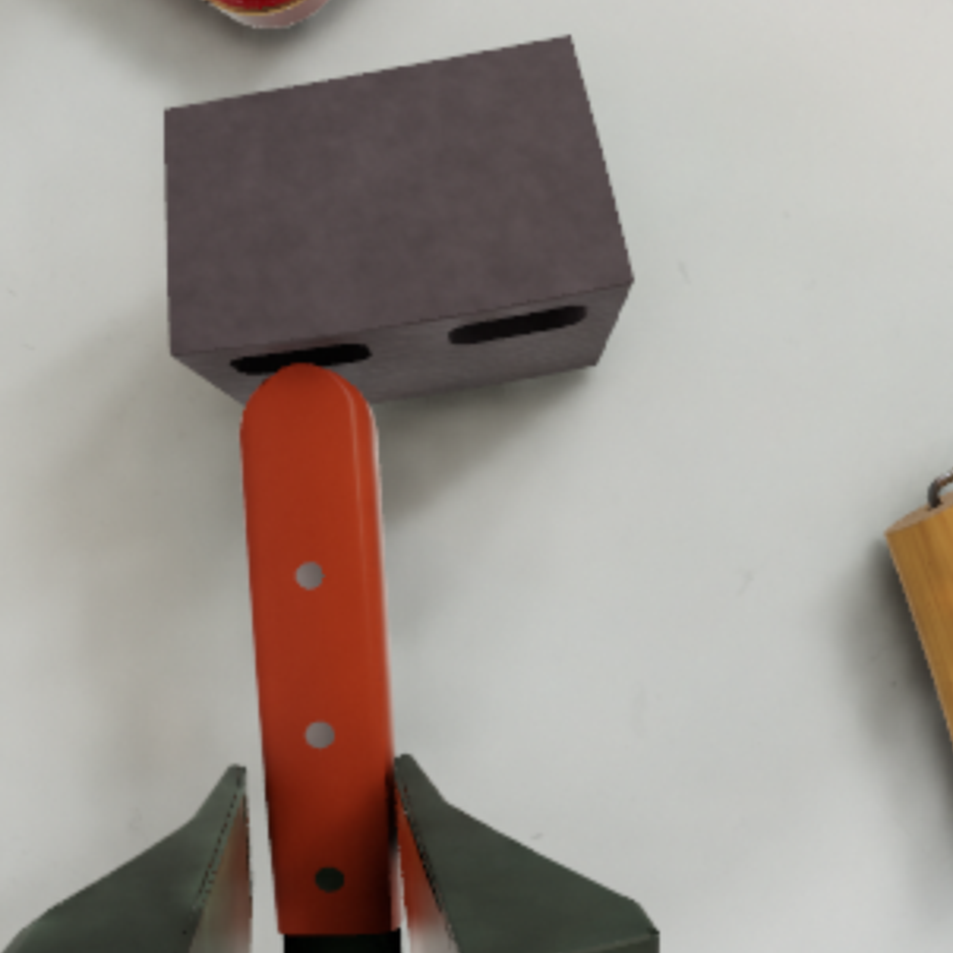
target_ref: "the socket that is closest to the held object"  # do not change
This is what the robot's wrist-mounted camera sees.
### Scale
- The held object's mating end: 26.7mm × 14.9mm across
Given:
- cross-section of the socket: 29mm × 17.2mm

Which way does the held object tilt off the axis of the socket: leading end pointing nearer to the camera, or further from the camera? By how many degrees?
6° further
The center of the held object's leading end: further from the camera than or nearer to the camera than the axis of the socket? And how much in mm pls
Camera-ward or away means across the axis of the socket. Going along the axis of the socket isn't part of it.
Unclear from this view: somewhere between 7.0 mm nearer and 5.0 mm further. A closer look or another angle would help.
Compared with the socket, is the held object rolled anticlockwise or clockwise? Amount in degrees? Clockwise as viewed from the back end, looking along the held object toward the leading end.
0°
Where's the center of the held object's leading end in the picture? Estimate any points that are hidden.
x=304, y=374
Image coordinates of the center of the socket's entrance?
x=301, y=360
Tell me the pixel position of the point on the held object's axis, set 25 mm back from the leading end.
x=311, y=491
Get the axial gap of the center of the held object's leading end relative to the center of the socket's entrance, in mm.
3.7
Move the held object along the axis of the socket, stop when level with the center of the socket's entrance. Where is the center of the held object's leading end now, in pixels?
x=302, y=357
